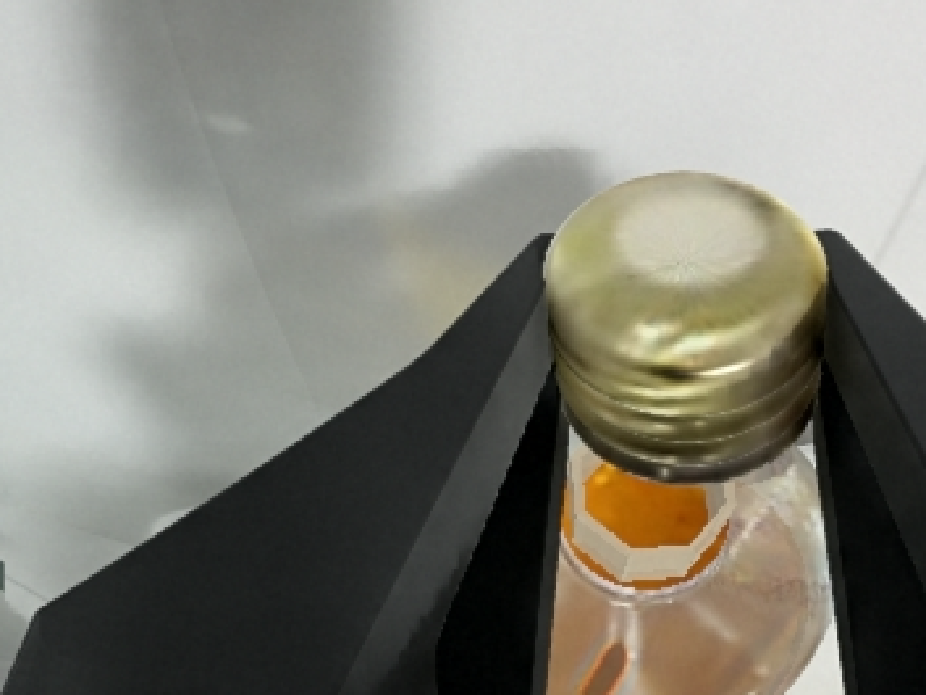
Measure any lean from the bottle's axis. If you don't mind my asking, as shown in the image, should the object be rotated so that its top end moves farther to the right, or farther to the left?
Its top end should move 10° farther to the right.
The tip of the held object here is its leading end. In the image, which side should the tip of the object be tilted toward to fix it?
Left
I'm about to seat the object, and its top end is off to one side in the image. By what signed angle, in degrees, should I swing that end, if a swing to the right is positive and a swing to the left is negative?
10°
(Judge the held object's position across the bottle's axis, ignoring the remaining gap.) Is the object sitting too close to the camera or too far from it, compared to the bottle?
Too far
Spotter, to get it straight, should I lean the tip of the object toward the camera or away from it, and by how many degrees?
Away from the camera, 9°
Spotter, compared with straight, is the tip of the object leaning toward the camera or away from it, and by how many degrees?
Toward the camera, 9°
